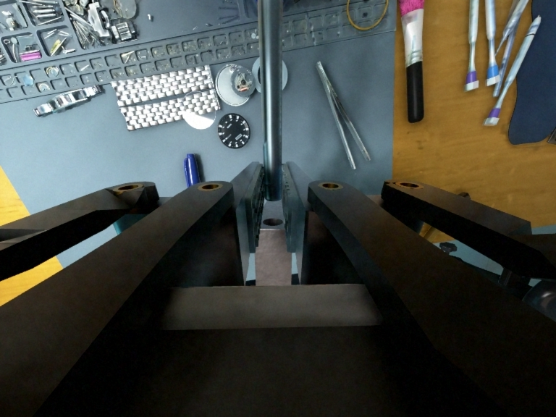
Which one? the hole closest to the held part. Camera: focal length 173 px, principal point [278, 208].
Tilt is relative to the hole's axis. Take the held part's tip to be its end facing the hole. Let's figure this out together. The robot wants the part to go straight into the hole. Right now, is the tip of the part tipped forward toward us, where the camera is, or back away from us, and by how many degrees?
Back away from us, 7 degrees.
